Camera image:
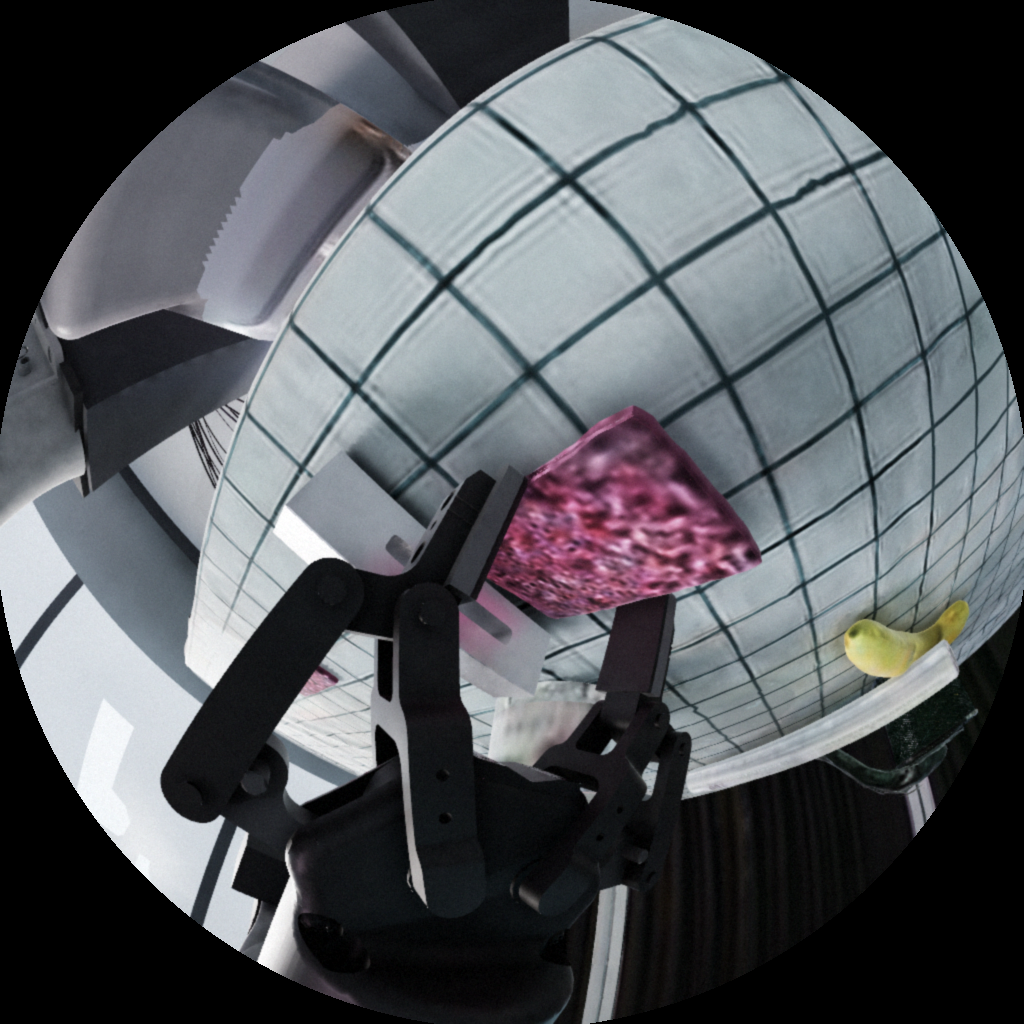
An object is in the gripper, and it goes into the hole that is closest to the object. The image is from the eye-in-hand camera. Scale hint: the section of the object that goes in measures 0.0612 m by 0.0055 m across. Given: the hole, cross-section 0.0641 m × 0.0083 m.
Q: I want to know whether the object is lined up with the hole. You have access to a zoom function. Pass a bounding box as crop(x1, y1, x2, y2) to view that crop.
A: crop(260, 280, 740, 760)
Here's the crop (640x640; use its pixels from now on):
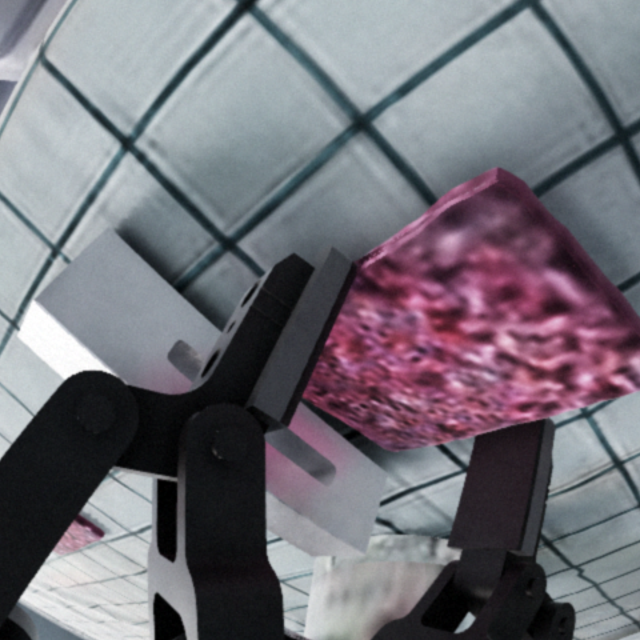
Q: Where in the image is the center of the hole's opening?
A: [258, 419]
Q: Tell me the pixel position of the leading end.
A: [322, 404]
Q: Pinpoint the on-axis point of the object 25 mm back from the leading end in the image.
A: [372, 386]
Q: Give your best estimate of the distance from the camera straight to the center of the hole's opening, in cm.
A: 13.6 cm
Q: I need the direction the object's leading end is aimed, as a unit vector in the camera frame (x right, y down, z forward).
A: [-0.55, 0.35, 0.76]
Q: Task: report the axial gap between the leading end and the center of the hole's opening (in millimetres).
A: 5
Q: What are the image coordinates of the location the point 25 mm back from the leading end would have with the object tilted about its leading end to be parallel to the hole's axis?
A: [384, 382]
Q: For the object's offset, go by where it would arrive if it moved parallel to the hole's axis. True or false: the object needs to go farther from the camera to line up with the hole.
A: False
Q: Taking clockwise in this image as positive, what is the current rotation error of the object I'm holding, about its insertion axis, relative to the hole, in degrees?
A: -4°
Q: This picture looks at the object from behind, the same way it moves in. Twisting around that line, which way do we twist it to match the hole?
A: Clockwise.
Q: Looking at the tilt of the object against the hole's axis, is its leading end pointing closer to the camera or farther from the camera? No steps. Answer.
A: farther
